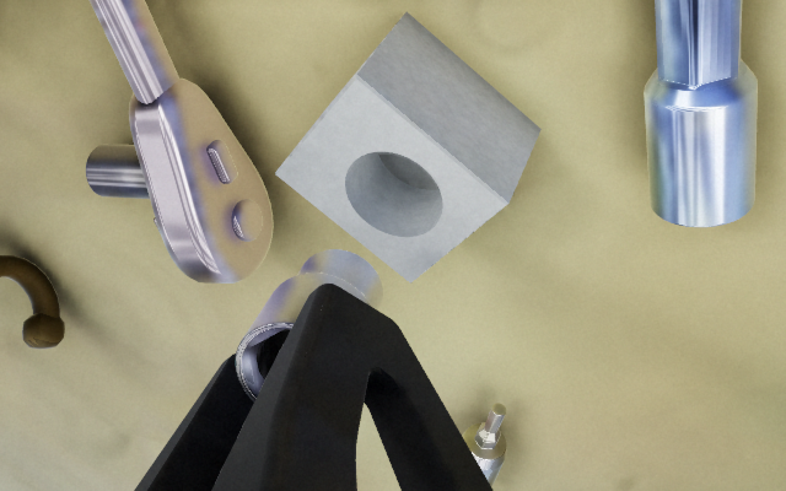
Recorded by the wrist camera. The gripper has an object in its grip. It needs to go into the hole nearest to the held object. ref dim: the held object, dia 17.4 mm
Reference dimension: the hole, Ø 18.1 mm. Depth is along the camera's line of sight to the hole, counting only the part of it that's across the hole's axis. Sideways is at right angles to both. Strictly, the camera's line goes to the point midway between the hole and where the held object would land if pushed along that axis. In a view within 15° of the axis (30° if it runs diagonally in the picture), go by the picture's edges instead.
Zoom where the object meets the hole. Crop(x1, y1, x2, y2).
crop(180, 80, 480, 380)
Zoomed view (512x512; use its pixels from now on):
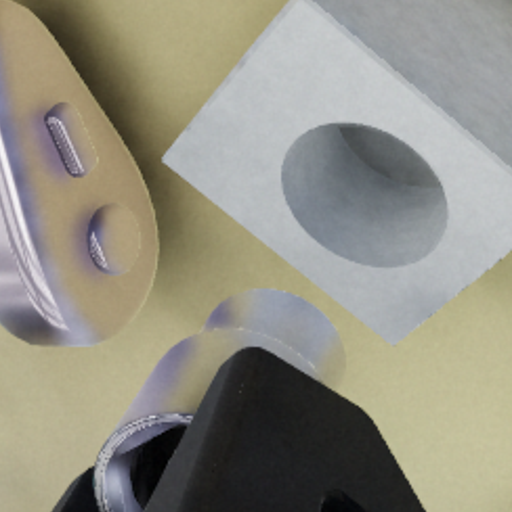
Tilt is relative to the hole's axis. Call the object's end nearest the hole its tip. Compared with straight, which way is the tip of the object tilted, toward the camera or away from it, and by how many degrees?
Away from the camera, 15°
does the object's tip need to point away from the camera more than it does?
no
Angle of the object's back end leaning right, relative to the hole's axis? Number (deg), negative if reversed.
2
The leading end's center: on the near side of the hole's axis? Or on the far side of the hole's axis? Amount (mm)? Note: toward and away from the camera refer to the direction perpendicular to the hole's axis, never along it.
Far side, 5.8 mm
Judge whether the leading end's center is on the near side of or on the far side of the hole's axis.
Far side
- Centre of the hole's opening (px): (363, 197)
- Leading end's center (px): (274, 353)
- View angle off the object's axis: 34 degrees
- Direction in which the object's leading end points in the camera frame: [0.22, -0.46, 0.86]
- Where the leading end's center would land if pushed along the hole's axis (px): (345, 234)
